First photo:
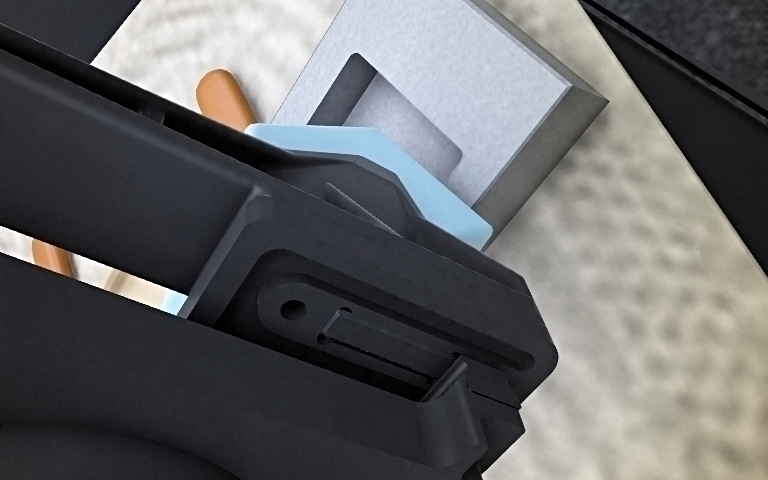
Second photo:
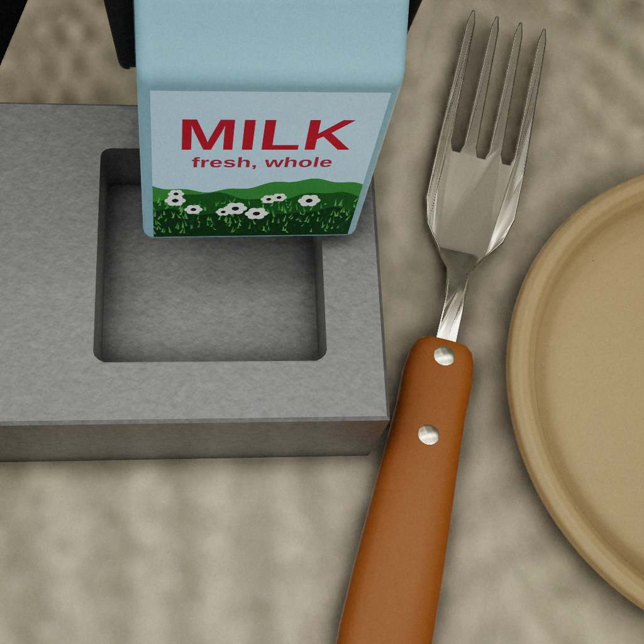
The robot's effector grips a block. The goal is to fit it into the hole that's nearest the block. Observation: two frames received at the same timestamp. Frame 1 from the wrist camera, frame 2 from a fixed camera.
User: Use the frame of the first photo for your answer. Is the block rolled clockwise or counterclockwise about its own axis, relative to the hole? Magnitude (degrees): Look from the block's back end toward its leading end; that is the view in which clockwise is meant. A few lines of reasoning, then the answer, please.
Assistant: Across its leading end, its midline runs from [339, 187] to [451, 291]
Matched to the hole, that would run from [340, 184] to [449, 293]
So it's rolled about 2° counterclockwise
So: counterclockwise, 2°
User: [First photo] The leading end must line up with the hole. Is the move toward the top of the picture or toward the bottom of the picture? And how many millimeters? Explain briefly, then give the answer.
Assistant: Leading end at [393, 237], hole at [362, 164]
Gap along the axis ≈ 3.0 mm
Pushed straight in, it lands at [398, 236]
Its miss has a component of 71.5 px toward the bottom of the picture
Scale that way ≈ 3.29 px/mm
Offset = 71.5 / 3.29 = 21.7 mm
So: up, 21.7 mm
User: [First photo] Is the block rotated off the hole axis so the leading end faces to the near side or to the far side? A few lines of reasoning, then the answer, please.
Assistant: If it were straight, the block would be seen about 33° from end-on
It's seen about 31° from end-on
Its back end leans 33 - 31 = 2° to the near side, so its leading end points to the far side
So: far side
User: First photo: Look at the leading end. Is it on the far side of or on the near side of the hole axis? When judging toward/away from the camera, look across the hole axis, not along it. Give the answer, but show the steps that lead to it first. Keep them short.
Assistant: The first photo: leading end at [393, 237], hole at [362, 164]
The second photo: leading end at [244, 147], hole at [210, 251]
Let g be the gap along the axis, d the offset away from the first photo's camera, and s the offset downward in the first photo
s ≈ 21.7 mm
In the first photo it looks -11.1 mm out along the axis: 0.58 g + 0.81 d - 0.07 s = -11.1
In the second photo it looks 23.7 mm out along the axis: 0.41 g - 0.7 d + 0.59 s = 23.7
Solving: g = 2.9 mm, d = -13.9 mm
So: near side
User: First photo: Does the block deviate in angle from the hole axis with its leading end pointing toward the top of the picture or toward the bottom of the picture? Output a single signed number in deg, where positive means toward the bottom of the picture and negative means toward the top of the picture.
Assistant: -4
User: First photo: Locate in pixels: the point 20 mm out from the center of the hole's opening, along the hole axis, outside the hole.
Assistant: [321, 160]
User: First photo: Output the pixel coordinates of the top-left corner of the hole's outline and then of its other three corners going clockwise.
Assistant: [354, 49], [465, 154], [369, 280], [275, 173]
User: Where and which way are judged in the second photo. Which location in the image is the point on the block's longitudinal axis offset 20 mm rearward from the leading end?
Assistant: [250, 93]
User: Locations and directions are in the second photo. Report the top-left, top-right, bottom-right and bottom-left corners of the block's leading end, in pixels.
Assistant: [140, 62], [334, 64], [354, 237], [144, 240]
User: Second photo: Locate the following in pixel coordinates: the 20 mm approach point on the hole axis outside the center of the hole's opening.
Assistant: [211, 210]
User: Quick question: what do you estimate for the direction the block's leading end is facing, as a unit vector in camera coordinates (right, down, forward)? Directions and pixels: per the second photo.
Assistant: [-0.13, 0.42, 0.90]
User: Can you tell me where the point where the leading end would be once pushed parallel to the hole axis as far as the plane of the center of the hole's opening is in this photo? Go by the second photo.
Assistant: [244, 154]
